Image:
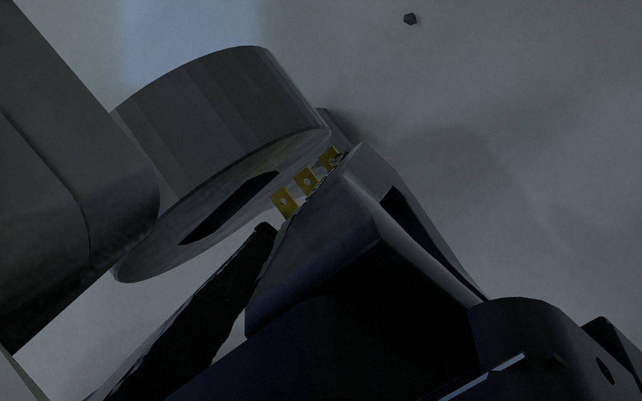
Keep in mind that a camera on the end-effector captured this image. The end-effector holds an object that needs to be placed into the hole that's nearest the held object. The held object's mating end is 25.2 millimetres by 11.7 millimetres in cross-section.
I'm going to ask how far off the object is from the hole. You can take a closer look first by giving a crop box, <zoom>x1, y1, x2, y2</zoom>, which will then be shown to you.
<zoom>130, 0, 500, 370</zoom>
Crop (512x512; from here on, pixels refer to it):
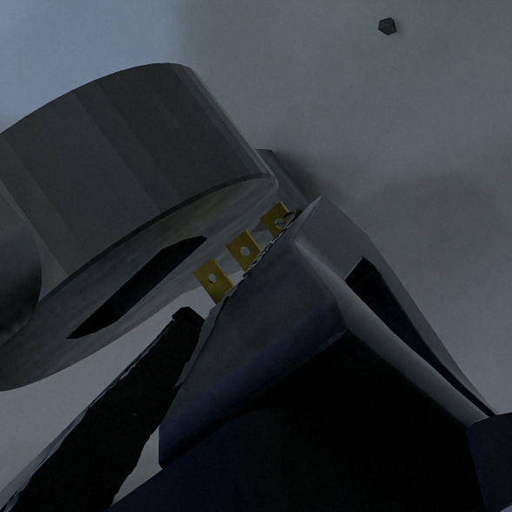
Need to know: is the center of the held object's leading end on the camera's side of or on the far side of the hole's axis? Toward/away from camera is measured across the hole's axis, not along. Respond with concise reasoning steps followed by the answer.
Leading end at (236, 237), hole at (137, 288)
Gap along the axis ≈ 3.9 mm
Pushed straight in, it lands at (222, 219)
Its miss has a component of 5.5 px towards the camera
Scale that way ≈ 1.24 px/mm
Offset = 5.5 / 1.24 = 4.4 mm
Final answer: Camera's side
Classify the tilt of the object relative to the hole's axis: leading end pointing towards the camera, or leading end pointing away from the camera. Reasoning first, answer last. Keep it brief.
Leading end at (236, 237)
10 mm back along its center line: (270, 284)
If it were straight, that would be at (270, 284)
The difference has a component of 0.7 px away from the camera
At about 0.85 px/mm, that's 0.7 / 0.85 = 0.8 mm
Its back end leans asin(0.8 / 10) = 5° that way, so its leading end points towards the camera
Final answer: Towards
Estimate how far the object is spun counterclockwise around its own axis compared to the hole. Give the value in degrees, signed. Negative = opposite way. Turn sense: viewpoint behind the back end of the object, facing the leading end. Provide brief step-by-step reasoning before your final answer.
Across its leading end, its midline runs from (193, 272) to (280, 201)
Matched to the hole, that would run from (194, 271) to (279, 201)
So it's rolled about 2° clockwise
Final answer: -2
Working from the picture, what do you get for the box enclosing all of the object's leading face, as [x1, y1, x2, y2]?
[192, 201, 281, 272]
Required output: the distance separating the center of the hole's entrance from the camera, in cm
16.5 cm
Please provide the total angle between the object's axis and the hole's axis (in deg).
5 deg
